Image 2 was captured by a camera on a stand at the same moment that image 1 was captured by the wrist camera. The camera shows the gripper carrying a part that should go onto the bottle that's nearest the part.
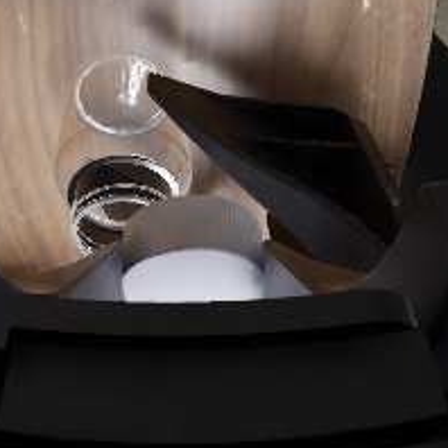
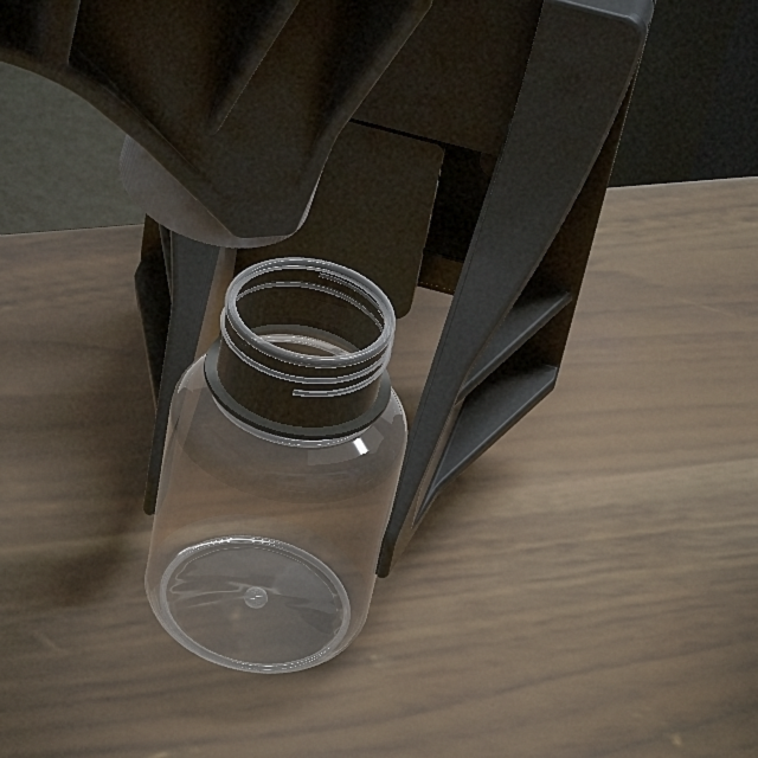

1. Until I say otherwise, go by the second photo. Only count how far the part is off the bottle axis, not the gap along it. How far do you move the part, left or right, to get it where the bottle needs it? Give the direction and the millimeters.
22.2 mm right
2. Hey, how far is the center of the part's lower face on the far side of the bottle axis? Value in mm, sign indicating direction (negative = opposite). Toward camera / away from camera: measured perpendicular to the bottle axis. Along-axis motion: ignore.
11.6
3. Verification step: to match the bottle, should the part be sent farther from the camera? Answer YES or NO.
NO
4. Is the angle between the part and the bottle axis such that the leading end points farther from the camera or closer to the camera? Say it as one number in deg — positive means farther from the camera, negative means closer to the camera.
2.5
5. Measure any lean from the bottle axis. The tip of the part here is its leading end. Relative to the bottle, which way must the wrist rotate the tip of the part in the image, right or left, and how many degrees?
Right, 6.4 degrees
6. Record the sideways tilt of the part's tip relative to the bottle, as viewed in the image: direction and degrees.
Left, 6.4°
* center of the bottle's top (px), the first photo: (124, 235)
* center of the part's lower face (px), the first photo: (195, 236)
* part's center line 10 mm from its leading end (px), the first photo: (196, 266)
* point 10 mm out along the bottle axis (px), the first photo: (125, 259)
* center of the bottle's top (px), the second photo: (311, 306)
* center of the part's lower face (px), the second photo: (215, 184)
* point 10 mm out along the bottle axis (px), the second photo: (319, 264)
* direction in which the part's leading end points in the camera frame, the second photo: [-0.28, 0.73, 0.63]
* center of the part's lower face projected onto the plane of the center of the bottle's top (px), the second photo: (203, 250)
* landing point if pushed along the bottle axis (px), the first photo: (189, 197)
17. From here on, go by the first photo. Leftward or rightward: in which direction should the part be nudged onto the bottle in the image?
Leftward
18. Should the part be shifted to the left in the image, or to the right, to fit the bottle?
It should be shifted to the left.
